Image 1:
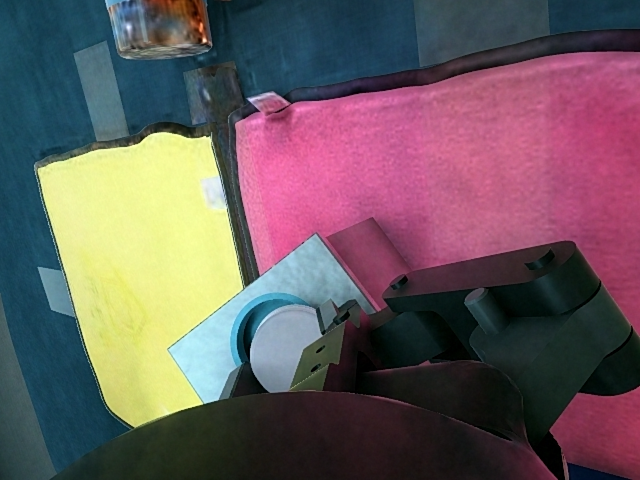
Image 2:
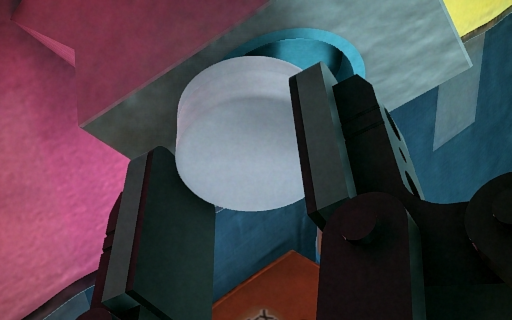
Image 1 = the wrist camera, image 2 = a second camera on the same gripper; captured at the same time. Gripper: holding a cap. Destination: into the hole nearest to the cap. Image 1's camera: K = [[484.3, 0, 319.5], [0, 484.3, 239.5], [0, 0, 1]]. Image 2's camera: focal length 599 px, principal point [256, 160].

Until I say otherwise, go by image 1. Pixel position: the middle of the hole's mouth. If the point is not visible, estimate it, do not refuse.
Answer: [277, 341]

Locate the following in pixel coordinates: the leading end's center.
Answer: [295, 346]

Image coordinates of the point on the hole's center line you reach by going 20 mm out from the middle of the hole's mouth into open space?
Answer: [264, 348]

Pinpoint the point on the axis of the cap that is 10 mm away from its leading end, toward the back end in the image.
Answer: [295, 352]

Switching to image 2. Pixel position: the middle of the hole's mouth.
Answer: [283, 96]

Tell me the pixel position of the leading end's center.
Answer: [252, 115]

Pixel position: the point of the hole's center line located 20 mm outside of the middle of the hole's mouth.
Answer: [305, 163]

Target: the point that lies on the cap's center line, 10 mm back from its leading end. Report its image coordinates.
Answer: [253, 147]

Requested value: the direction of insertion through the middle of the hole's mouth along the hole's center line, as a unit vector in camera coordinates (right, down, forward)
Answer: [-0.21, -0.77, 0.60]

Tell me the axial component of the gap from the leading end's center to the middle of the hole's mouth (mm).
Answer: 5.8 mm

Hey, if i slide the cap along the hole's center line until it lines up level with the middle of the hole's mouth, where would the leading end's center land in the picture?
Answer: [246, 96]

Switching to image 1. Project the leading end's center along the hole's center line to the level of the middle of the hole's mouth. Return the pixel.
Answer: [298, 344]

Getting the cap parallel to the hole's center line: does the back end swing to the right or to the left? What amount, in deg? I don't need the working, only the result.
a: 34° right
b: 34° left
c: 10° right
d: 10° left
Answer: d

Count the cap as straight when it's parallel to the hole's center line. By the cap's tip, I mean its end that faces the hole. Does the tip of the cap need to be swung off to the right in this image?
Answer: Yes.

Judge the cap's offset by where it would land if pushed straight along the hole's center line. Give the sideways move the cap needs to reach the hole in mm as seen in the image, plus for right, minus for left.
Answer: -8.6 mm

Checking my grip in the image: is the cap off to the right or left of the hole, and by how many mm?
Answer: Right, 8.6 mm

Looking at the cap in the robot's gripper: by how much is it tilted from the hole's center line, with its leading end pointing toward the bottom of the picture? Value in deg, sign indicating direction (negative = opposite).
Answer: -5

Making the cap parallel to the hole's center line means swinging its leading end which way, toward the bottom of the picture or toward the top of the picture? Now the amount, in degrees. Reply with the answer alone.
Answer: Down, 5°

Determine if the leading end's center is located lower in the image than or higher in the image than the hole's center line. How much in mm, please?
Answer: Lower, 0.9 mm

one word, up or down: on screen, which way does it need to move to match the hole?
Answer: up

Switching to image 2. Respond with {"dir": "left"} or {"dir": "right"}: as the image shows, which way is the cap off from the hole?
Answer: {"dir": "left"}

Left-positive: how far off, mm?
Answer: 7.9 mm
